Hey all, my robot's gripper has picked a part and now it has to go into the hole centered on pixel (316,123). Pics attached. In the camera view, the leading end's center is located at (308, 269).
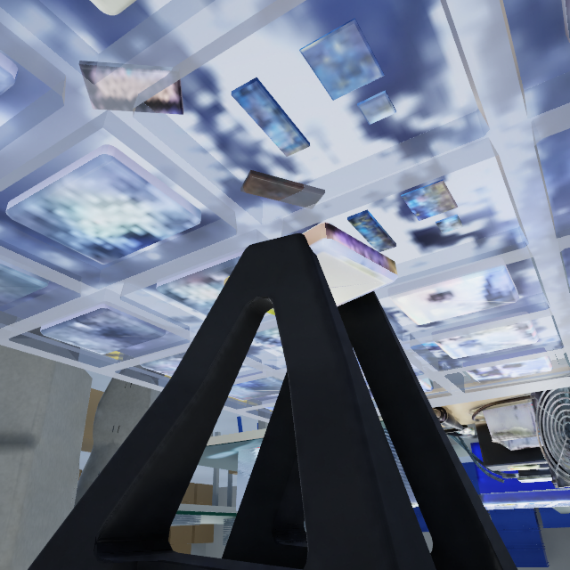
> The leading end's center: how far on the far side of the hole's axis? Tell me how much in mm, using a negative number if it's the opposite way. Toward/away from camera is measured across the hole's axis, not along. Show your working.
Leading end at (308, 269), hole at (316, 123)
Gap along the axis ≈ 3.1 mm
Pushed straight in, it lands at (307, 258)
Its miss has a component of 128.7 px further from the camera
Scale that way ≈ 3.07 px/mm
Offset = 128.7 / 3.07 = 41.9 mm
Answer: +41.9
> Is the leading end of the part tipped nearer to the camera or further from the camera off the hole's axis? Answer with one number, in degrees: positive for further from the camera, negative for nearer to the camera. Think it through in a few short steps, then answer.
Leading end at (308, 269)
10 mm back along its center line: (312, 308)
If it were straight, that would be at (310, 308)
The difference has a component of 0.1 px further from the camera
At about 1.87 px/mm, that's 0.1 / 1.87 = 0.1 mm
Its tail end leans asin(0.1 / 10) = 1° that way, so its leading end points nearer to the camera
Answer: -1
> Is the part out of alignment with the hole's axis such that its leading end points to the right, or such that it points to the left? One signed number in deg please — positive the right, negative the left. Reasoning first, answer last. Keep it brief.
Leading end at (308, 269)
10 mm back along its center line: (312, 308)
If it were straight, that would be at (310, 308)
The difference has a component of 1.6 px to the right
At about 4.45 px/mm, that's 1.6 / 4.45 = 0.4 mm
Its tail end leans asin(0.4 / 10) = 2° that way, so its leading end points to the left
Answer: -2
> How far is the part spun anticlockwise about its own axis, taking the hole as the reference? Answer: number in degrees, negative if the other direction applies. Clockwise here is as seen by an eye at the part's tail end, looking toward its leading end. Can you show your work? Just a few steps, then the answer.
Across its leading end, its midline runs from (261, 293) to (364, 240)
Matched to the hole, that would run from (252, 289) to (372, 246)
So it's rolled about 12° anticlockwise
Answer: +12
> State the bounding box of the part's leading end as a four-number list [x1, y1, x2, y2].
[220, 217, 397, 307]
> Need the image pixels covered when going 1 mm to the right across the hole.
6.3
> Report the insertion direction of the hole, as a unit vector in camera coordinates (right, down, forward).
[-0.03, -0.89, 0.46]
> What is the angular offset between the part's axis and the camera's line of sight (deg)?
61
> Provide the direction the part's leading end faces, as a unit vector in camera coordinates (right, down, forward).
[-0.06, -0.89, 0.46]
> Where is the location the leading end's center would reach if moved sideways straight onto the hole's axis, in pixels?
(317, 137)
